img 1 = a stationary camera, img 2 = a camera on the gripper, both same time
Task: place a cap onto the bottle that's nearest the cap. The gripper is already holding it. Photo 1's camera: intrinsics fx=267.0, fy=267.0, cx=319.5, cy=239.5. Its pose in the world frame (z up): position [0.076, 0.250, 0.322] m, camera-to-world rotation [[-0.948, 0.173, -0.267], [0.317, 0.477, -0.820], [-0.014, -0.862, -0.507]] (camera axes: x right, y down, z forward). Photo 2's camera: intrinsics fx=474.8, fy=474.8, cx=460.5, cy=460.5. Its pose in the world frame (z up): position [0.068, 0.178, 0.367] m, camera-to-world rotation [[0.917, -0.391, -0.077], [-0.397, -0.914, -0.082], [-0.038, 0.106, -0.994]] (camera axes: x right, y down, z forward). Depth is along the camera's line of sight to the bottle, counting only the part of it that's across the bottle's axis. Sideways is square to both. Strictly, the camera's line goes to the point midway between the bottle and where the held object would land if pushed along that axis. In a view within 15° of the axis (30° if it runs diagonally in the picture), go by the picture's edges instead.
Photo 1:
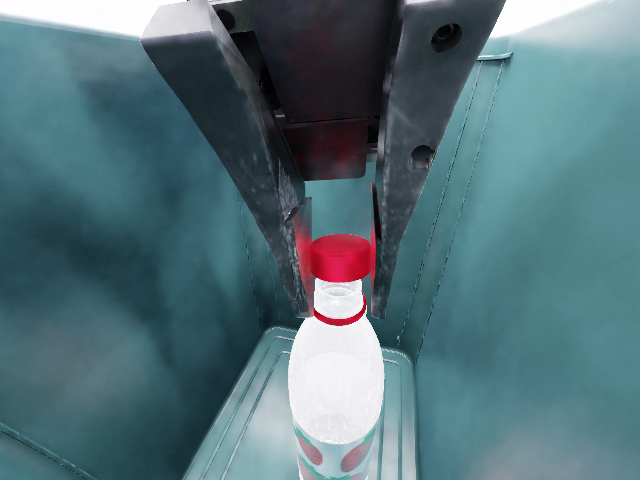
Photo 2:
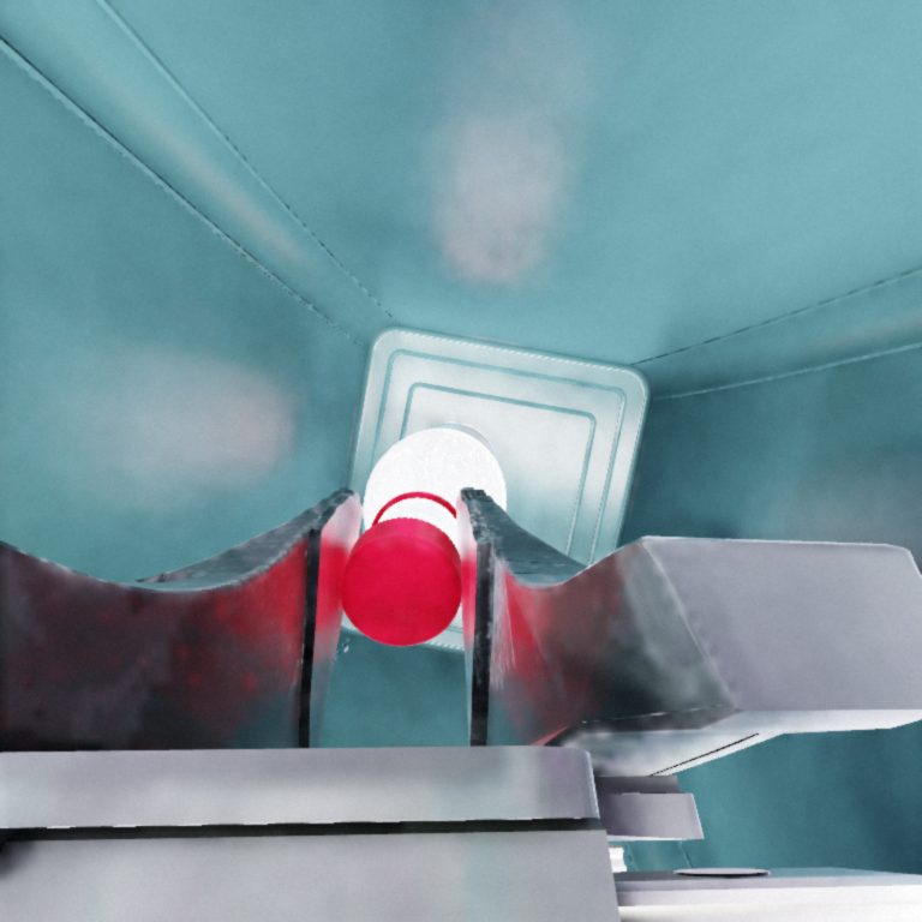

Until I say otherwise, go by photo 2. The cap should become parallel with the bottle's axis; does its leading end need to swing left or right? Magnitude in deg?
Right, 7°

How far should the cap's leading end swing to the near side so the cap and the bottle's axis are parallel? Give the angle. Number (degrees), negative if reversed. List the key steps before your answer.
If it were straight, the cap would be seen about 21° from end-on
It's seen about 28° from end-on
Its back end leans 28 - 21 = 7° to the far side, so its leading end points to the near side
Answer: -7

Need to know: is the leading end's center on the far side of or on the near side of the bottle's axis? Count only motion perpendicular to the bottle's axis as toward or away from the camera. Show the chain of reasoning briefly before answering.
Photo 2: leading end at [405, 569], bottle at [412, 553]
Photo 1: leading end at [340, 267], bottle at [338, 281]
Let g be the gap along the axis, d the offset away from photo 2's camera, and s the offset to the right in photo 2
s ≈ 0.3 mm
In photo 2 it looks 5.0 mm out along the axis: 0.32 g + 0.95 d = 5.0
In photo 1 it looks 7.5 mm out along the axis: 0.77 g + 0.57 d + 0.27 s = 7.5
Solving: g = 7.6 mm, d = 2.7 mm
Answer: Far side
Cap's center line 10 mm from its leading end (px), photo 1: [339, 249]
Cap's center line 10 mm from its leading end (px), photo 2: [401, 588]
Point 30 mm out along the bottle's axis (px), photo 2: [394, 591]
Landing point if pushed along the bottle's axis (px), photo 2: [409, 561]
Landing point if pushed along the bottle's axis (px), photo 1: [340, 279]

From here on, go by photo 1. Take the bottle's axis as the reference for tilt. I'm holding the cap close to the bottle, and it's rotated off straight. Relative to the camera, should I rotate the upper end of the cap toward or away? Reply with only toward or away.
toward

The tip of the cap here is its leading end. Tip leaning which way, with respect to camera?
Toward the camera.

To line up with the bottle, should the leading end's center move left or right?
Left

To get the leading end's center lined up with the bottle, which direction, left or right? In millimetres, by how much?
Left, 0.9 mm
